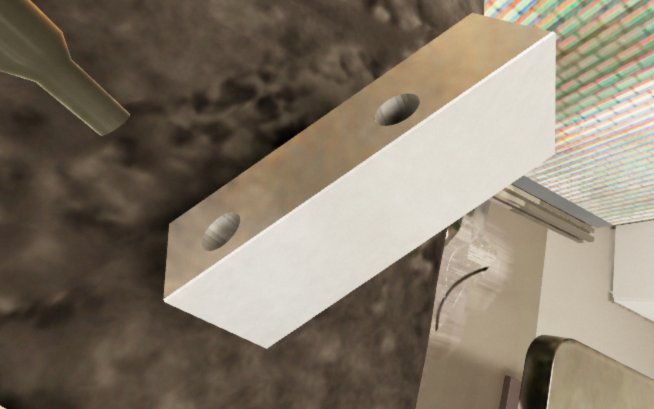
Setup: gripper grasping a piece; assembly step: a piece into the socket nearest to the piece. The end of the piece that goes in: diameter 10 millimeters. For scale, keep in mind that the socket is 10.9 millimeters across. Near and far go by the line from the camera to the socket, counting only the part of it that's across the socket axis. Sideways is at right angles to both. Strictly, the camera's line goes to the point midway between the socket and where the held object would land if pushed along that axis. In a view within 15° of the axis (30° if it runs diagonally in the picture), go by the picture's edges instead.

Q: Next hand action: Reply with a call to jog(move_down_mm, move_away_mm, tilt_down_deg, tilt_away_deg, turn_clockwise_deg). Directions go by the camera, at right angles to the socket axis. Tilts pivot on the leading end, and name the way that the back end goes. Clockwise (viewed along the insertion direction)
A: jog(3.7, -2.0, 3, 2, 0)
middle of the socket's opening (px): (220, 230)
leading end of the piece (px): (115, 124)
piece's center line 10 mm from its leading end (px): (53, 70)
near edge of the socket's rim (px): (230, 238)
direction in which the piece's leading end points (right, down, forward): [0.35, 0.58, 0.73]
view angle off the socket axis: 62°
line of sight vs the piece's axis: 79°
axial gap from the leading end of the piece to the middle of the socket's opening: 27 mm
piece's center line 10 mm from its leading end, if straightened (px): (50, 72)
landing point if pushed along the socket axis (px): (228, 216)
